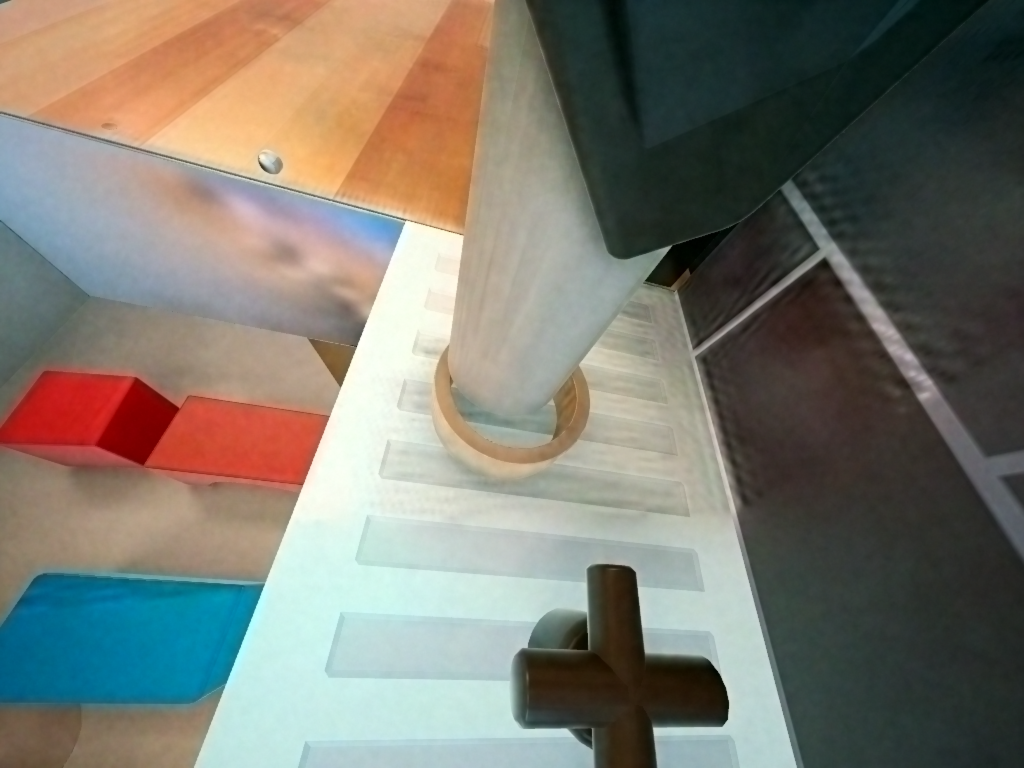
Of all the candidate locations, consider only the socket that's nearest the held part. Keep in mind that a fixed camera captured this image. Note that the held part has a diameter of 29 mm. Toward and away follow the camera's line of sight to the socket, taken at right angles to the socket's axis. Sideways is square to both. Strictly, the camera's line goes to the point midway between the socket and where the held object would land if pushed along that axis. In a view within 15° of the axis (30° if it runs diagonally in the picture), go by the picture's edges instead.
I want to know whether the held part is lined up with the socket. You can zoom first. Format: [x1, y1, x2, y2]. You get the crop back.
[310, 160, 670, 520]
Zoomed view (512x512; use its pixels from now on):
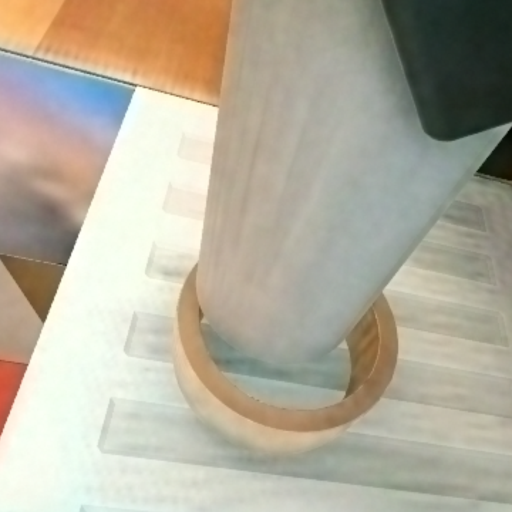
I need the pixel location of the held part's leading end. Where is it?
(279, 289)
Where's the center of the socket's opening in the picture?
(293, 319)
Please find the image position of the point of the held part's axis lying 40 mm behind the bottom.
(363, 88)
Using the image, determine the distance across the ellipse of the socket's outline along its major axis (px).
185 px
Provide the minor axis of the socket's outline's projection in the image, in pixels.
155 px
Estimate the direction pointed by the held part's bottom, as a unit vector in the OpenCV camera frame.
[-0.24, 0.47, 0.85]
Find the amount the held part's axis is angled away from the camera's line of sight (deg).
35°
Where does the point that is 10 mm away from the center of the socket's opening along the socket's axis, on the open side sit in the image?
(309, 289)
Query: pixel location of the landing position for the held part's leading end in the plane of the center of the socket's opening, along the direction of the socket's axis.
(276, 294)
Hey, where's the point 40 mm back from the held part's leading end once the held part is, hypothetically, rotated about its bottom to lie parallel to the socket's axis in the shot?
(367, 87)
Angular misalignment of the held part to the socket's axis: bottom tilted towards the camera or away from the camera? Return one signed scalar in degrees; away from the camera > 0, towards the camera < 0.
1
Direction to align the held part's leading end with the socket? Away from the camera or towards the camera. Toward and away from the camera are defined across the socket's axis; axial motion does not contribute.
Towards
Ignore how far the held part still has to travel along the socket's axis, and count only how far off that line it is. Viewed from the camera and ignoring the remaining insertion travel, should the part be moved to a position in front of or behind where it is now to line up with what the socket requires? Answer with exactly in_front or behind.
in_front
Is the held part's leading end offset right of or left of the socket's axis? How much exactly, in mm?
Left, 4.7 mm
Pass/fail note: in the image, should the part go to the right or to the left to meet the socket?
To the right
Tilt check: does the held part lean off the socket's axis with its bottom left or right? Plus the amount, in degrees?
0°
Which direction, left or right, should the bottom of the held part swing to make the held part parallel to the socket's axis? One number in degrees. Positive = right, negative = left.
0
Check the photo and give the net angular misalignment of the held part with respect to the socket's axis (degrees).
1°
